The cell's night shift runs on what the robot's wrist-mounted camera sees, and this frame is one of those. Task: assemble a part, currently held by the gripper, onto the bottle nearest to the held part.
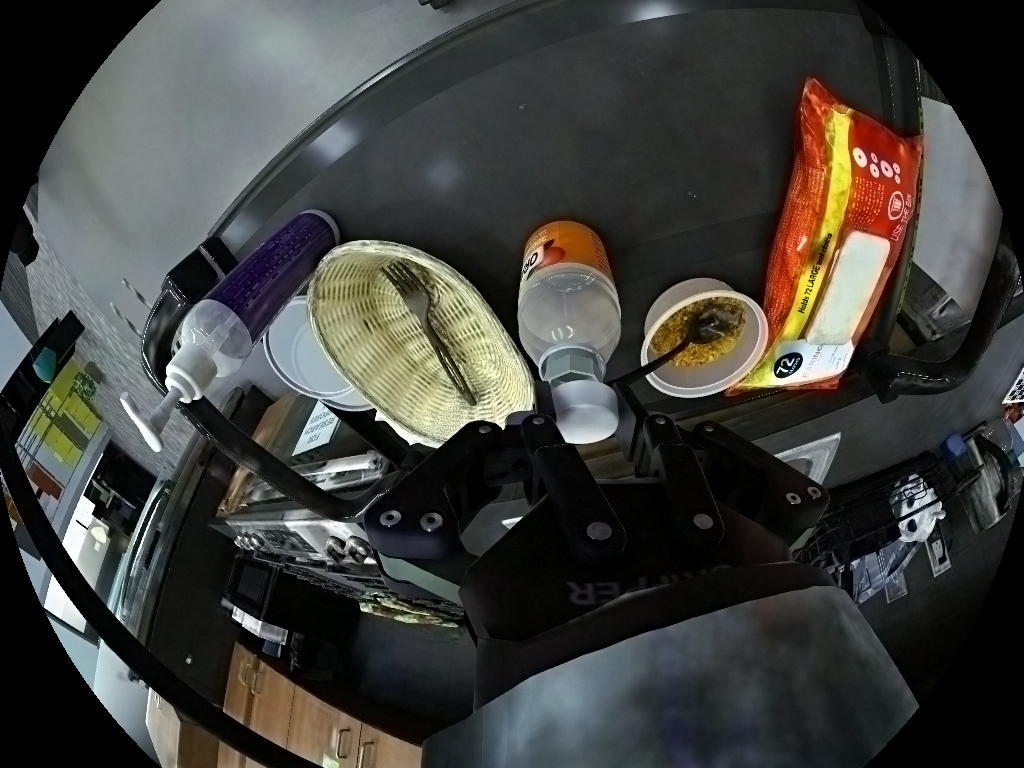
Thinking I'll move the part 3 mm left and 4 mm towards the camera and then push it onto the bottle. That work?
Not yet. Swing the part's back end 6° towards the camera, pivoting on its leading end. Then make that move, and slide it straight on.
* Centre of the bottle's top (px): (573, 391)
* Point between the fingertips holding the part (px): (579, 399)
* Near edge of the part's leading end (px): (579, 379)
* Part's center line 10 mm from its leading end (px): (582, 420)
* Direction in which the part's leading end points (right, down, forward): [0.07, -0.79, 0.60]
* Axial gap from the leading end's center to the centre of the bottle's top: 3 mm
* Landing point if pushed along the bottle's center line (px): (580, 396)
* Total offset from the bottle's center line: 5 mm
